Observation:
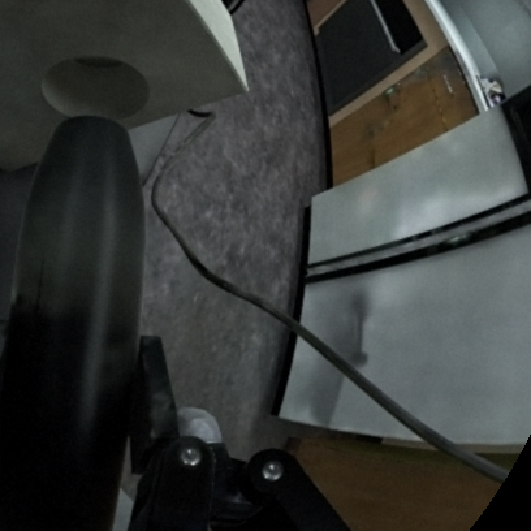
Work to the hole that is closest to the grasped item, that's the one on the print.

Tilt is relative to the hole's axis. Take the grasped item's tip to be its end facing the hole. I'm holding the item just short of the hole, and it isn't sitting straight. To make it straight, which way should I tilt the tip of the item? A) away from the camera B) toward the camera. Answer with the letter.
A

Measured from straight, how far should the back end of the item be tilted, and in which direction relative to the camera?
4°, toward the camera

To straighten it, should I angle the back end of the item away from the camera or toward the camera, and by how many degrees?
Toward the camera, 4 degrees
